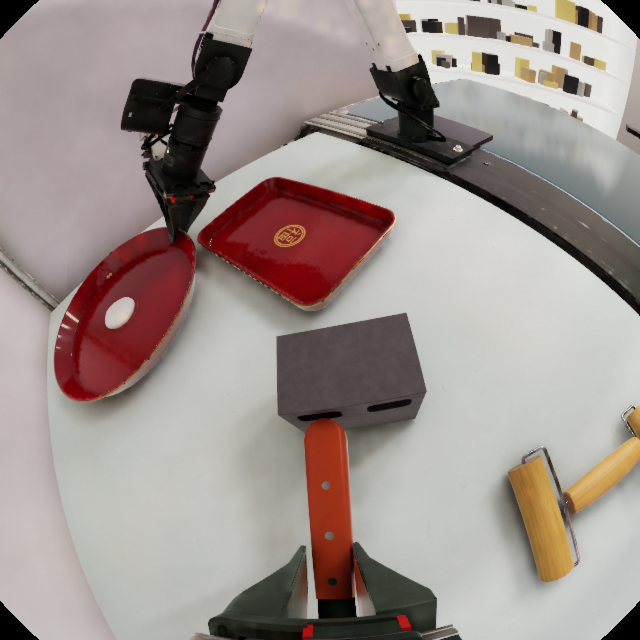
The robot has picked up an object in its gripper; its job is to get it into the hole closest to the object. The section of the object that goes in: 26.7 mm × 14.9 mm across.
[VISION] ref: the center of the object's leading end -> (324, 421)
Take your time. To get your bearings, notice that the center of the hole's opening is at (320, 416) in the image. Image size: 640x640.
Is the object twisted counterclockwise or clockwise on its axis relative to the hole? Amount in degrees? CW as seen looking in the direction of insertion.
0°
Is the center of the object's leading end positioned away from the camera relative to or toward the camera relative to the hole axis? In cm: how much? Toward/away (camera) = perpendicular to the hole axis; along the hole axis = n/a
Unclear from this view: somewhere between 0.70 cm toward and 0.50 cm away. A closer look or another angle would help.
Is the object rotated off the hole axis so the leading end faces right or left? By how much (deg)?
Right, 1°
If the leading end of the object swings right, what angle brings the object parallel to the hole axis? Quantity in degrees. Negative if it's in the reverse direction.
-1
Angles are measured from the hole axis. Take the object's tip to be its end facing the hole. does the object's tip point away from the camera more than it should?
yes
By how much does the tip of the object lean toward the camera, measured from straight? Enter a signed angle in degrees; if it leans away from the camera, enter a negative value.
-6°
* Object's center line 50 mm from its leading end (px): (329, 498)
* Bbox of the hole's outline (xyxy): [296, 411, 342, 421]
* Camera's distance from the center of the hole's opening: 19.4 cm
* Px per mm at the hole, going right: 1.5
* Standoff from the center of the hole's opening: 0.37 cm
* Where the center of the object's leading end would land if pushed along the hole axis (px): (324, 416)
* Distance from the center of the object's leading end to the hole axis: 0.26 cm
